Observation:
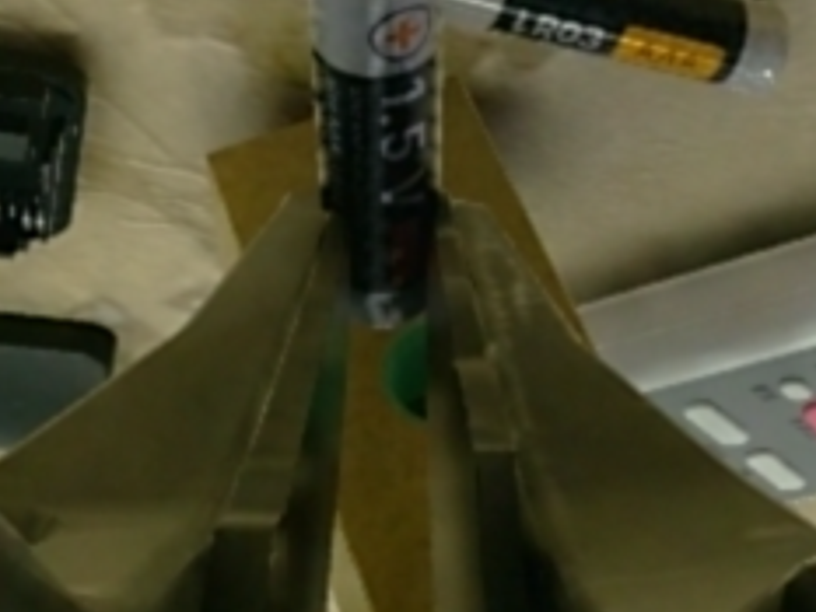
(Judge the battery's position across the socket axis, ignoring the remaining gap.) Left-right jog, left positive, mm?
-6 mm

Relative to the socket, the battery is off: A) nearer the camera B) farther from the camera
A

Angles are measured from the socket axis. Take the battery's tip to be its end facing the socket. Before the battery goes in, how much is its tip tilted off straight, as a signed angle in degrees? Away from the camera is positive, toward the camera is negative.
-7.5°

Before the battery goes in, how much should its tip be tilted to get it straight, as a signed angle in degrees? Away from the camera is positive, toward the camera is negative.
+7.5°
